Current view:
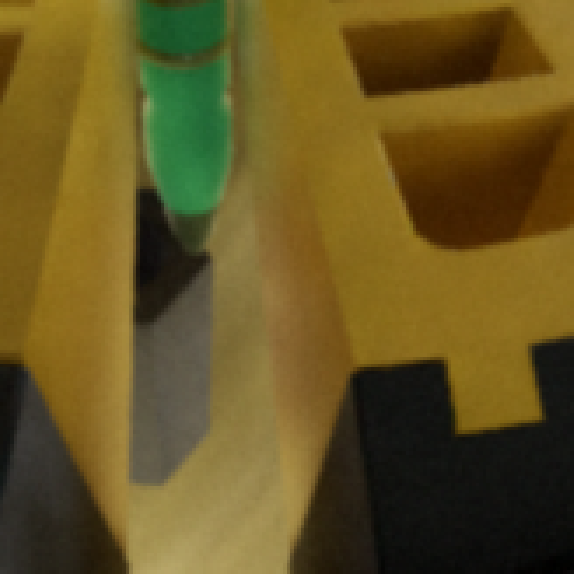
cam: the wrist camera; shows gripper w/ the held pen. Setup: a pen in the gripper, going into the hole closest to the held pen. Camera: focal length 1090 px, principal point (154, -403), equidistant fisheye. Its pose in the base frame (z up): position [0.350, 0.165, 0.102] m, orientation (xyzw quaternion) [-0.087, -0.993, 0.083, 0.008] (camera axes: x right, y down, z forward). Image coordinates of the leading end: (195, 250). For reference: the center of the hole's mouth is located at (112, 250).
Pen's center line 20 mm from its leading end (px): (187, 115)
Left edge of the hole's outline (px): (56, 252)
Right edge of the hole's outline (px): (167, 248)
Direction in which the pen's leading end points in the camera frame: [0.06, 0.98, 0.21]
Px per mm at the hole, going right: 8.9
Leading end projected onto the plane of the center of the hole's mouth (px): (195, 265)

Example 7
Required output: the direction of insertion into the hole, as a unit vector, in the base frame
[0.12, 0.85, -0.52]

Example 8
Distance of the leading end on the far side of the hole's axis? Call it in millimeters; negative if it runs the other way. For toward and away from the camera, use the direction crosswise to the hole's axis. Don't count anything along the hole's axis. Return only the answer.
-2.6

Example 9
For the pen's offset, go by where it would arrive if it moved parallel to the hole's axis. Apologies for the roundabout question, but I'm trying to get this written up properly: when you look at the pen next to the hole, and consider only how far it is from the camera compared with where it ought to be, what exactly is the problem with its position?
It's too close to the camera

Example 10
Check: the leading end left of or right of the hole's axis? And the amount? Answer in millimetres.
9.1 mm right

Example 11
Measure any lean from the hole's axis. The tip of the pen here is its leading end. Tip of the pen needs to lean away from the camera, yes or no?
Yes

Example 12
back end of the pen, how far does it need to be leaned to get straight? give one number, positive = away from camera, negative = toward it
-10°

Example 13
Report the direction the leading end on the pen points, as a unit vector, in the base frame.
[0.11, 0.92, -0.37]
